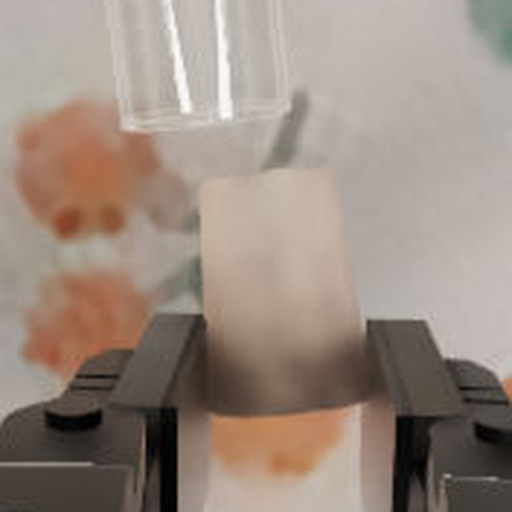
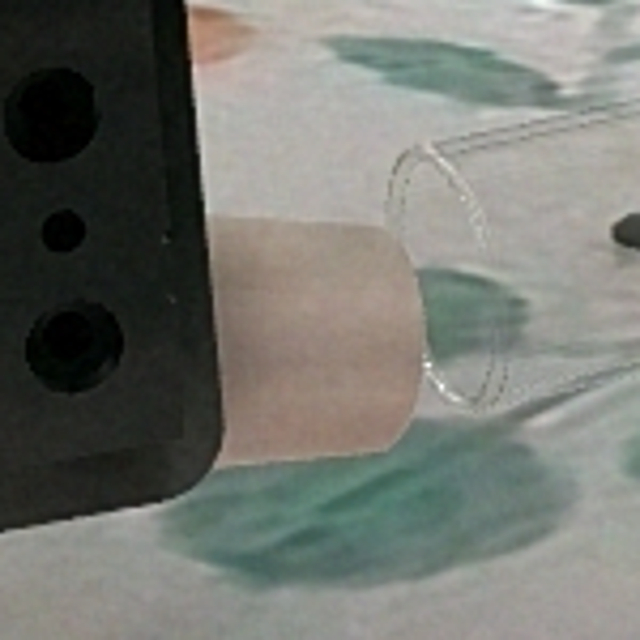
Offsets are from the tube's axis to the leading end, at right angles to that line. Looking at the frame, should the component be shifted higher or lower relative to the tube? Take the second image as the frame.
Higher
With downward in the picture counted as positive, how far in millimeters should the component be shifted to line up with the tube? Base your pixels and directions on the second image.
-3.0 mm
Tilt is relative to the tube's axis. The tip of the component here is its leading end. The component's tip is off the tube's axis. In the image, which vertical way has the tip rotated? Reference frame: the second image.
Down
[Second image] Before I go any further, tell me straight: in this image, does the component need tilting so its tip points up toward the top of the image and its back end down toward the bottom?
Yes
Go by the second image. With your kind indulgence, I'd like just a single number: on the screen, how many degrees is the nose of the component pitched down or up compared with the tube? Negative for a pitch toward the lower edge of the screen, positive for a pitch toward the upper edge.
-11°
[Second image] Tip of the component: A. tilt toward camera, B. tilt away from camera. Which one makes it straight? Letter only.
A
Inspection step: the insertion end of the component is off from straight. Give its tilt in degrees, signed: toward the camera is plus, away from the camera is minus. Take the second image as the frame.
-5°
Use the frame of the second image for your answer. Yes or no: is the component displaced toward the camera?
Yes
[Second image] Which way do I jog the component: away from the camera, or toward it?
away
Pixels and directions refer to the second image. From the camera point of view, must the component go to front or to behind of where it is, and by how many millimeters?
To behind, 5.5 mm
